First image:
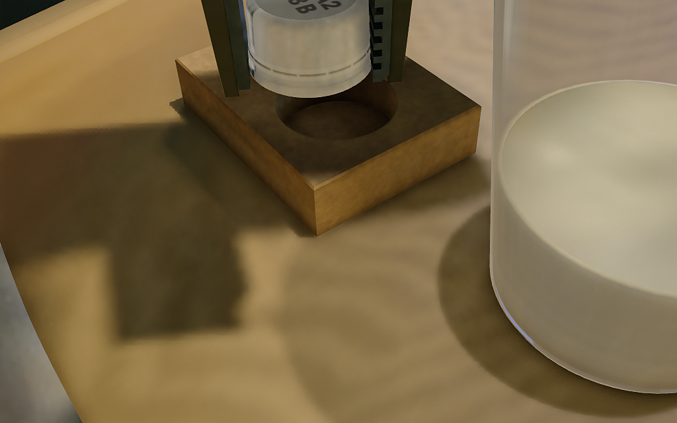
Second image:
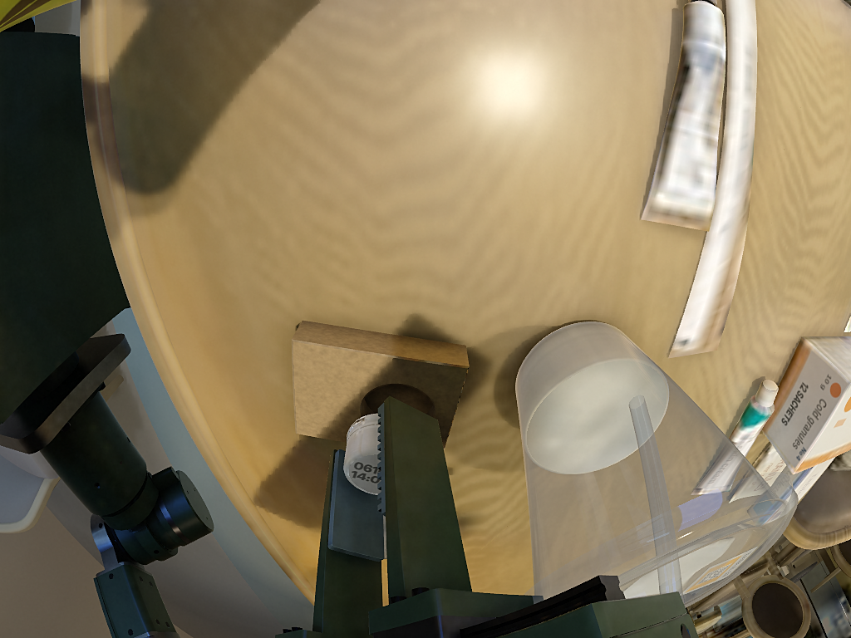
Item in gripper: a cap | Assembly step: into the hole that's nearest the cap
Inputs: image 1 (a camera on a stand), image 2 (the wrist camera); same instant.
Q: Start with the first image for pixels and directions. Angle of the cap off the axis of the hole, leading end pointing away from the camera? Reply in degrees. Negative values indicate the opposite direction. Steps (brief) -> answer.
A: If it were straight, the cap would be seen about 57° from end-on
It's seen about 57° from end-on
Its rear end leans 57 - 57 = 0°
So: 0
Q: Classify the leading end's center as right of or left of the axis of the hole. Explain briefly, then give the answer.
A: Leading end at (310, 63), hole at (336, 101)
Gap along the axis ≈ 11.9 mm
Pushed straight in, it lands at (313, 101)
Its miss has a component of 23.3 px left
Scale that way ≈ 3.75 px/mm
Offset = 23.3 / 3.75 = 6.2 mm
So: left
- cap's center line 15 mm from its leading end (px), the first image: (307, 10)
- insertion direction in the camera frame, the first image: [0.03, 0.72, 0.69]
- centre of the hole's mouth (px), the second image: (397, 413)
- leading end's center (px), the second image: (385, 439)
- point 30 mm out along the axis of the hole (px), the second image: (392, 466)
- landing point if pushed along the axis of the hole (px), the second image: (387, 420)
